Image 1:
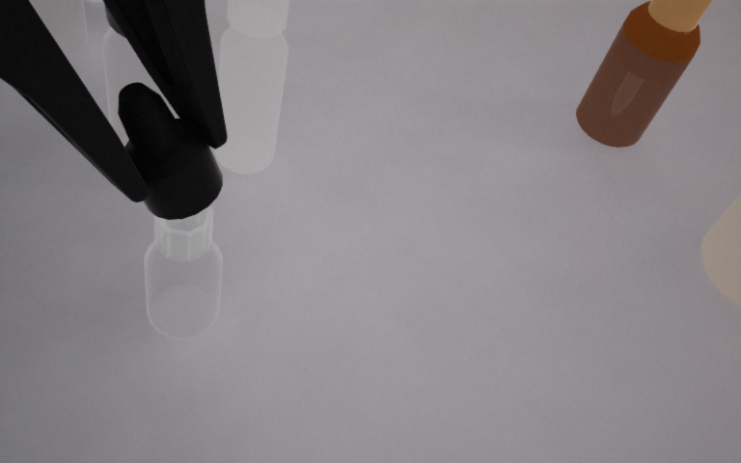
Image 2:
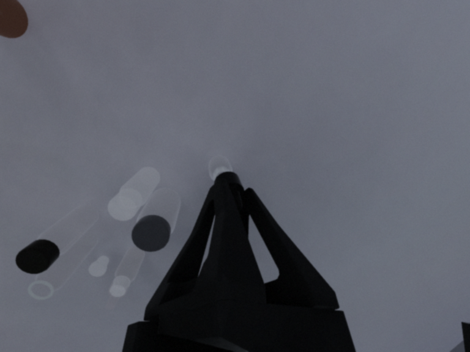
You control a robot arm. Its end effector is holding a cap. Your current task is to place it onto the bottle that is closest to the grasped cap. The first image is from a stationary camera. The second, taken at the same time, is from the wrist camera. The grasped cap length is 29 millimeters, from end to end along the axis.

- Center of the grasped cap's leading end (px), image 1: (184, 188)
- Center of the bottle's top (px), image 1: (184, 212)
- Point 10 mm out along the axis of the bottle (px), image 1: (184, 185)
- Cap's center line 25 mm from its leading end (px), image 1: (142, 106)
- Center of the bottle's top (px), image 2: (222, 178)
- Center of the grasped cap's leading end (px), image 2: (226, 182)
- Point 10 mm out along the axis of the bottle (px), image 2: (223, 182)
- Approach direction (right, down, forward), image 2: [-0.13, -0.28, 0.95]
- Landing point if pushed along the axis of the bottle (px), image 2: (225, 177)
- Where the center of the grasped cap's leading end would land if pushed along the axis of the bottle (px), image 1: (183, 220)

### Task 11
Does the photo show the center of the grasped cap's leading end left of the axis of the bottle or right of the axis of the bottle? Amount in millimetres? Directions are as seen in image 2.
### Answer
Right, 2 mm

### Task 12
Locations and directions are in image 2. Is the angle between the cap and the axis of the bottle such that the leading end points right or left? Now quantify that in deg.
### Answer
Left, 1.2 deg

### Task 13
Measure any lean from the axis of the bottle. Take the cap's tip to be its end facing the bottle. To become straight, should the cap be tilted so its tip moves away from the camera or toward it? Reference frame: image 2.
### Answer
It should be tilted so its tip moves away from the camera.

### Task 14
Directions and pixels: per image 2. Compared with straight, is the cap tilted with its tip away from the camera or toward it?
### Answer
It's tilted with its tip toward the camera.

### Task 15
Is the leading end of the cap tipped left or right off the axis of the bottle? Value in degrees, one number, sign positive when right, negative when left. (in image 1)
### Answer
19.5

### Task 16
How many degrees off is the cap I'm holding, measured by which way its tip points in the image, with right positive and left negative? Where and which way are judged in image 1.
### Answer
19.5°
